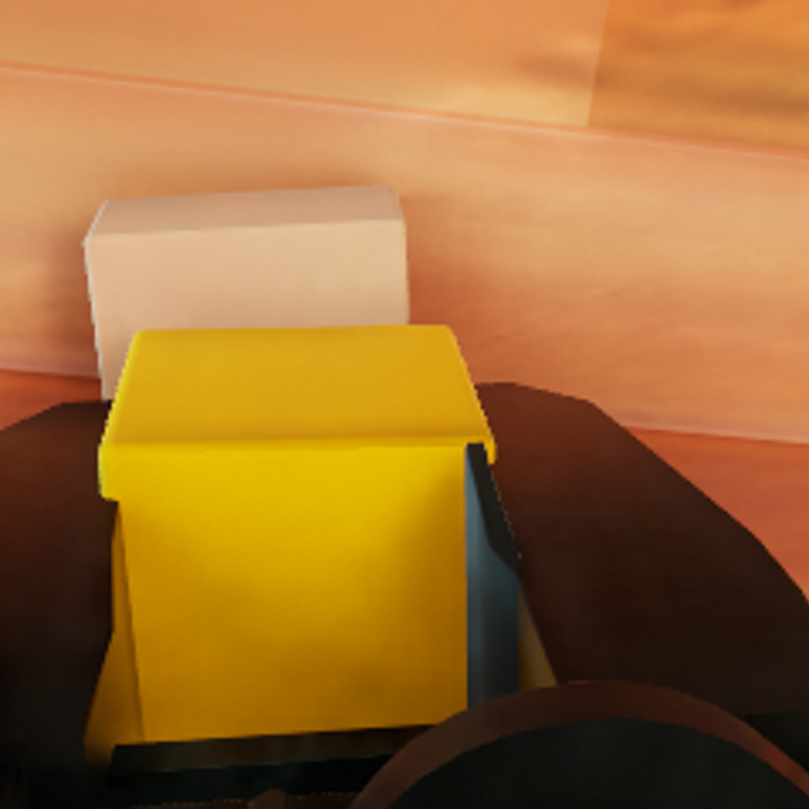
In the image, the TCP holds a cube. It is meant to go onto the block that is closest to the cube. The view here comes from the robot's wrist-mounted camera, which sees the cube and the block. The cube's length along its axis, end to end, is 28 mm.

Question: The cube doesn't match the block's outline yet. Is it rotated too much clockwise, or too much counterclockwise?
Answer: It's rotated too much clockwise.
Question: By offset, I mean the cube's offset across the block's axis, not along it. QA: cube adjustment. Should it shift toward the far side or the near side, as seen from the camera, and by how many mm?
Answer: Near side, 8 mm
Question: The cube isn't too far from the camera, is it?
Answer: Yes, it is.
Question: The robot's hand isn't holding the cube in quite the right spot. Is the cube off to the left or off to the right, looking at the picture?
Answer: It's off to the right.
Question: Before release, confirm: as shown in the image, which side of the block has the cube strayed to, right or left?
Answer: Right
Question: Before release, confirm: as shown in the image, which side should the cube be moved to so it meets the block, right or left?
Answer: Left
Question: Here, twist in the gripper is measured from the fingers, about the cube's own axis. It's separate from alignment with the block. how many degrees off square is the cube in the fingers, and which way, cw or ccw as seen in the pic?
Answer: 2° cw
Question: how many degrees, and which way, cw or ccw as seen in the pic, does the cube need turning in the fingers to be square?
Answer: 2° ccw
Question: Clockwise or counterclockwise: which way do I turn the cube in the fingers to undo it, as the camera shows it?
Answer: counterclockwise
